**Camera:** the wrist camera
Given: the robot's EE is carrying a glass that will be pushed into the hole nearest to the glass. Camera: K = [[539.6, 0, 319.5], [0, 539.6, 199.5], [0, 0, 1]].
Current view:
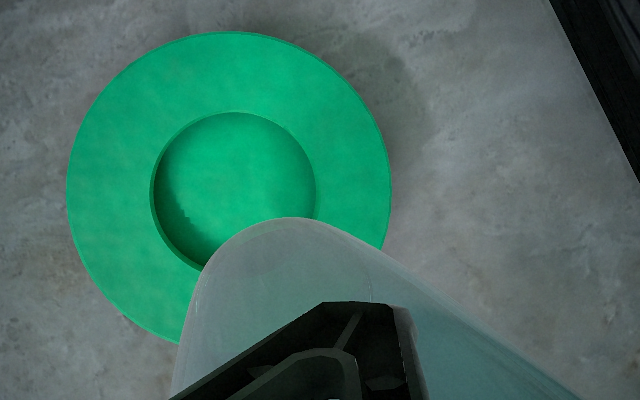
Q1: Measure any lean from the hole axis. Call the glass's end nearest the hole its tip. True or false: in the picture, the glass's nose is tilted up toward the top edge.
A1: True
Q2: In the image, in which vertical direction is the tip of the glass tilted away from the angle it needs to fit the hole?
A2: Up
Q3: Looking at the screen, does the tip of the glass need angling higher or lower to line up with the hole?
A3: Lower
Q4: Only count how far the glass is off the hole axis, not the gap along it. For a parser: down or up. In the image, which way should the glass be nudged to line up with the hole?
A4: up
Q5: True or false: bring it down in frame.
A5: False
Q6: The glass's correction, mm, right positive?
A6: -13.5 mm
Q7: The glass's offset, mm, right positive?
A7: 13.5 mm
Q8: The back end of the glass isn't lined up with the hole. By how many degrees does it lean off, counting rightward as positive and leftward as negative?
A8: +5.4°
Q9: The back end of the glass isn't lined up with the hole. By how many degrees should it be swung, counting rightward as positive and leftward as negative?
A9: -5.4°
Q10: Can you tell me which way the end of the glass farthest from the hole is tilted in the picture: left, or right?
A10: Right
